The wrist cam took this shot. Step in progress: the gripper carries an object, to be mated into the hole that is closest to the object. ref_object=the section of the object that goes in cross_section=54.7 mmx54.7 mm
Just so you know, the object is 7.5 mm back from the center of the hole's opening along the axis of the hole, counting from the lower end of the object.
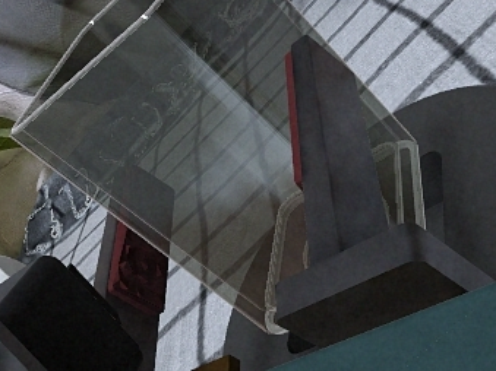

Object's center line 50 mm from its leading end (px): [227, 126]

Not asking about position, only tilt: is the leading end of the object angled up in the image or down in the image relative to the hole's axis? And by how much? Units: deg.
Down, 2°

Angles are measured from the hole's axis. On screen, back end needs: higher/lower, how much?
Lower, 2°

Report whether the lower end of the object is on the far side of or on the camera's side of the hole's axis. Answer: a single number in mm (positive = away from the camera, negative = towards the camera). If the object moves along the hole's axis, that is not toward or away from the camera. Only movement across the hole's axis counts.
-0.3

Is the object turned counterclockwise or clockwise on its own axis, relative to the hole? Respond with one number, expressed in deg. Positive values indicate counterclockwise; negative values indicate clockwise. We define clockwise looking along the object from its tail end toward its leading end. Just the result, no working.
3
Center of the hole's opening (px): [364, 249]
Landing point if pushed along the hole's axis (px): [363, 251]
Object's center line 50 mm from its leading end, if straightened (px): [219, 129]

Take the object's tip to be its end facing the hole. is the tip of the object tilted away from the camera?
yes

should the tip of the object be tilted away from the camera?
no
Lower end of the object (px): [346, 236]
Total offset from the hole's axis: 0.7 mm
